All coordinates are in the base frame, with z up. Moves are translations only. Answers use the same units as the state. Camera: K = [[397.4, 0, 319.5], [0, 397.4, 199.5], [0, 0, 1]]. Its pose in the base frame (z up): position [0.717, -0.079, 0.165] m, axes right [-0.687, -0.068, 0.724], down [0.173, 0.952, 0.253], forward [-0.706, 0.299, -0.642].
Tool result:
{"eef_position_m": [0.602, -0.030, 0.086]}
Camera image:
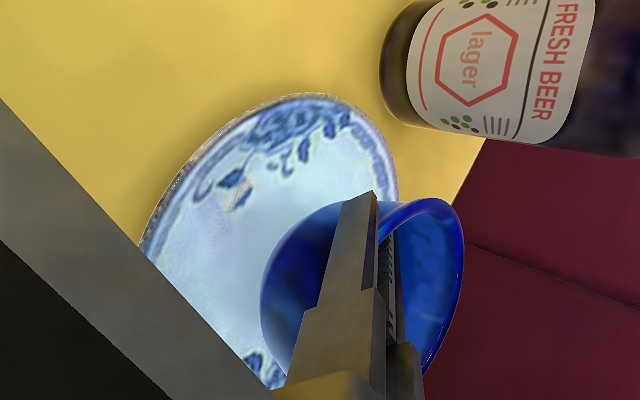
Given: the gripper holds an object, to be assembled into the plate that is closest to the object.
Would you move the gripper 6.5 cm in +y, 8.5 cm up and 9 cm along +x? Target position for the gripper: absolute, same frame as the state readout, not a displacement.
[0.692, 0.035, 0.171]

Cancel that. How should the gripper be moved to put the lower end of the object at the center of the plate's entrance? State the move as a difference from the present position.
[0.001, 0.000, -0.003]
